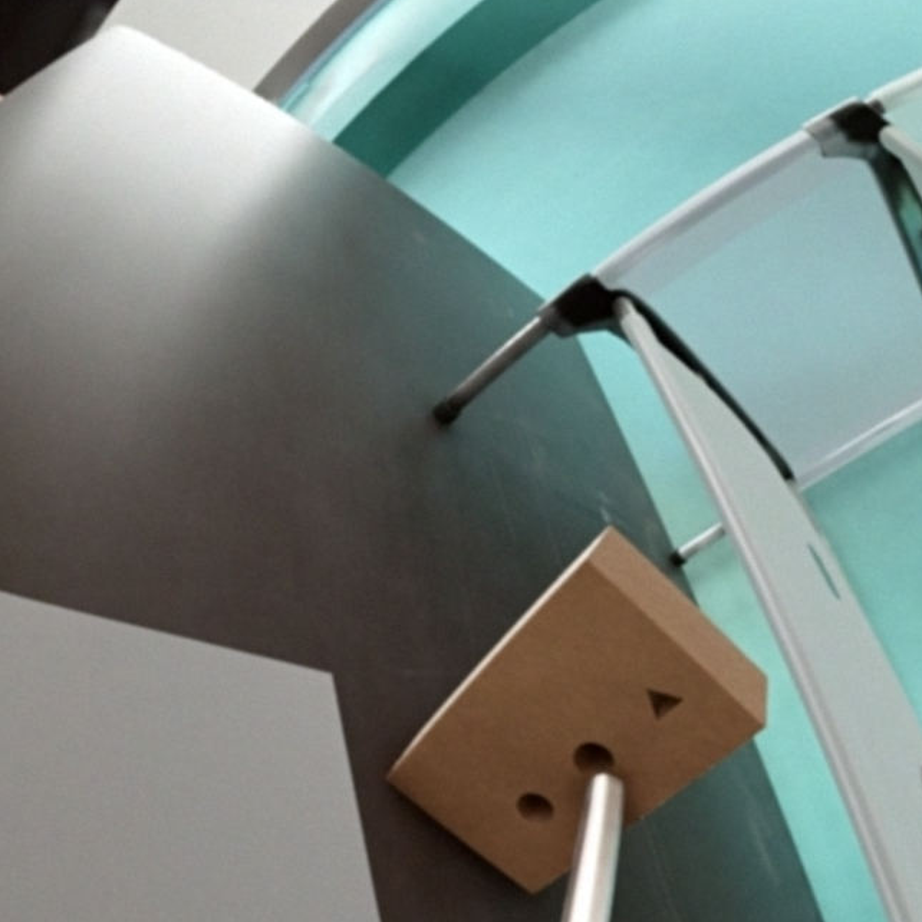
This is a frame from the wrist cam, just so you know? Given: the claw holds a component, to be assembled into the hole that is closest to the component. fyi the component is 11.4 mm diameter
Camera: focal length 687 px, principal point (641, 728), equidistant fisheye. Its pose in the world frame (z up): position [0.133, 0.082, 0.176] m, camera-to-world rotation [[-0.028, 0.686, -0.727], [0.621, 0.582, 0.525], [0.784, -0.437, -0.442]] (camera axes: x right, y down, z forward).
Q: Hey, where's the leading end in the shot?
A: (606, 789)
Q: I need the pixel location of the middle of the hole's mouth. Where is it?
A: (593, 760)
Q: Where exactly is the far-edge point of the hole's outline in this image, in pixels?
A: (588, 775)
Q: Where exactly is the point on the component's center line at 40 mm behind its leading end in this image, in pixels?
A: (590, 889)
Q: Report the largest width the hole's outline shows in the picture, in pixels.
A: 43 px
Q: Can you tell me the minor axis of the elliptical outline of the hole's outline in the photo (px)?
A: 33 px
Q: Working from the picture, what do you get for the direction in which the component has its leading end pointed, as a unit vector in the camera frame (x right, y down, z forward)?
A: [0.06, -0.58, 0.81]
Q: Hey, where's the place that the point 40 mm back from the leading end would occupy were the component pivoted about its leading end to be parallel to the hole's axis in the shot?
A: (573, 884)
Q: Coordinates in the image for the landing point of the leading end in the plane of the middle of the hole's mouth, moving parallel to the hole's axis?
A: (608, 782)
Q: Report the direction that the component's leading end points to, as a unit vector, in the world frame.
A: [-0.99, 0.13, -0.06]
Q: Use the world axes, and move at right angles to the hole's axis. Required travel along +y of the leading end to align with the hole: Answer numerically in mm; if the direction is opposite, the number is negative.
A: -8.6
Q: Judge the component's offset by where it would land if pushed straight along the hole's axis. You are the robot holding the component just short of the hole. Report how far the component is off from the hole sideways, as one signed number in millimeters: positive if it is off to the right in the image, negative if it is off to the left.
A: +6.5 mm
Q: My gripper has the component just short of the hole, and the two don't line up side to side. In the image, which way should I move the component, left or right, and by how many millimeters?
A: Left, 6.5 mm
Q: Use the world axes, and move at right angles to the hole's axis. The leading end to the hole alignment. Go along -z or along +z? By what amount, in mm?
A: +z, 1.3 mm
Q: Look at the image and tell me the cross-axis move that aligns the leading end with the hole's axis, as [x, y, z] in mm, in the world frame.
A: [-2.0, -8.6, 1.3]
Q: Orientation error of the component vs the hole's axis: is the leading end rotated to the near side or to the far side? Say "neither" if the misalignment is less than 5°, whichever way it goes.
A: neither
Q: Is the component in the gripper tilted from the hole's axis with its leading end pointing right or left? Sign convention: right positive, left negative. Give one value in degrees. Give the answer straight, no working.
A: -7
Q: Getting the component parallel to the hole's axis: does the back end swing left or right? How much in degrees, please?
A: Left, 7°
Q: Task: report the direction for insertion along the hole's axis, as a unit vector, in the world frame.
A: [-0.97, 0.23, 0.00]
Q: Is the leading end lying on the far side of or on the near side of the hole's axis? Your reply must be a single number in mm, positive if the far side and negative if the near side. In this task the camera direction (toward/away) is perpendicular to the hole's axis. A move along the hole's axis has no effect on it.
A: 6.1
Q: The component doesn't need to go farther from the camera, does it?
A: No, it doesn't.
